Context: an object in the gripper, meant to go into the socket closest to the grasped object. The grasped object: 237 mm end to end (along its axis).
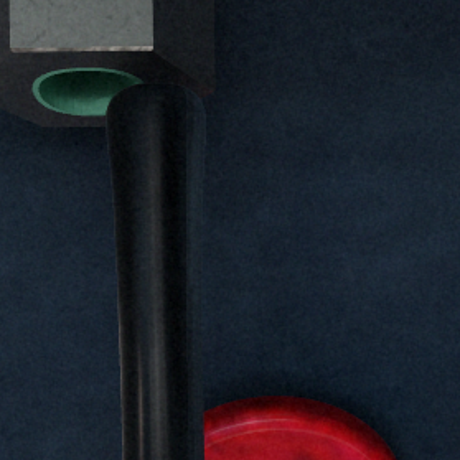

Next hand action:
Shift the object 13.3 mm left and 10.0 mm to the far side. Then push it straight in.
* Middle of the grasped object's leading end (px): (155, 97)
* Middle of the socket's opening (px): (91, 93)
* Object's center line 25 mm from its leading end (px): (158, 221)
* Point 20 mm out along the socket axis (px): (92, 187)
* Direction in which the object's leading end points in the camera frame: [-0.02, -1.00, 0.00]
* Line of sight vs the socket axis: 70 degrees
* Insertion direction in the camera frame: [-0.02, -1.00, 0.03]
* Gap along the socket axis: 4.3 mm
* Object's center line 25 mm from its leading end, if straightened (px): (157, 220)
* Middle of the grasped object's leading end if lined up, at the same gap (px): (91, 113)
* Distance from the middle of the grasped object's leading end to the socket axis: 16.6 mm
